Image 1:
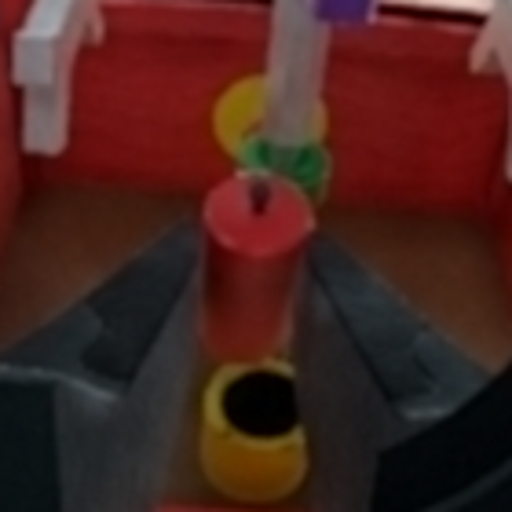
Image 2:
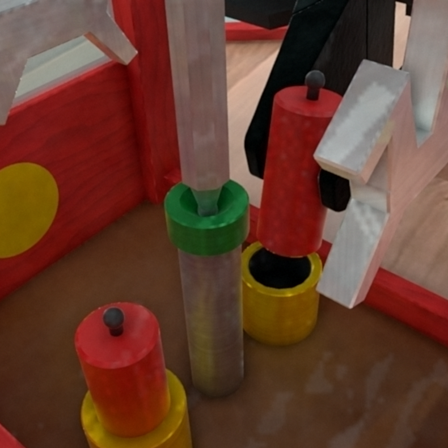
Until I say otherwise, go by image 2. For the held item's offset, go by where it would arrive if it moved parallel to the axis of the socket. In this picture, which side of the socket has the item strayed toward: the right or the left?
It has strayed toward the right.
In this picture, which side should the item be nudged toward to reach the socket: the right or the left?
It should be nudged toward the left.
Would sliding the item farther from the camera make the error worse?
No
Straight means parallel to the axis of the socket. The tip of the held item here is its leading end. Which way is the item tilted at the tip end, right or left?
Left
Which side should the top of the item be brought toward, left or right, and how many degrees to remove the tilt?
Left, 5°
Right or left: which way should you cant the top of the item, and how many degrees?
Left, 5 degrees
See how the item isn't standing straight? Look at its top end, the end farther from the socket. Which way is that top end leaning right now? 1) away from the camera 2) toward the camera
1
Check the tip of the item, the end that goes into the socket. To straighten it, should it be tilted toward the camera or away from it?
Away from it
